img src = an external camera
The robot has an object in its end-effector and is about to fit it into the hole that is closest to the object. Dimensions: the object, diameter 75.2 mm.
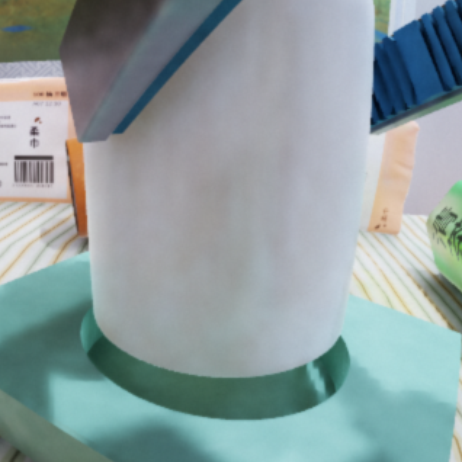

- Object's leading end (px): [219, 303]
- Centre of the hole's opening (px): [217, 330]
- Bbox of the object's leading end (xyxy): [93, 256, 342, 379]
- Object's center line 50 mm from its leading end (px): [225, 135]
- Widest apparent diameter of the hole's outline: 270 px
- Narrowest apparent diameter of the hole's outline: 139 px
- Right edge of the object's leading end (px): [341, 313]
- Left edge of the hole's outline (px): [87, 311]
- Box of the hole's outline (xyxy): [80, 276, 350, 419]
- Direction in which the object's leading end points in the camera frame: [0.02, 0.87, 0.50]
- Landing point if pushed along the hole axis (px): [217, 314]

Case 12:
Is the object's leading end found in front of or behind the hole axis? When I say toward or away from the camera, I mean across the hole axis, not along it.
Behind

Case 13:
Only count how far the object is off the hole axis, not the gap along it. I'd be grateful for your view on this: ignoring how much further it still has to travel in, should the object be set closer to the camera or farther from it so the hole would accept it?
closer

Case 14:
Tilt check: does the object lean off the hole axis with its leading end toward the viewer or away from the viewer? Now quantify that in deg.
Away, 2°

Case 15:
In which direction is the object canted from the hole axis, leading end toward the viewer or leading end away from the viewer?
Away

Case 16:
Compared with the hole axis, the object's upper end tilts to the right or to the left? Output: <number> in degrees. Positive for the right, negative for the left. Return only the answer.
-4
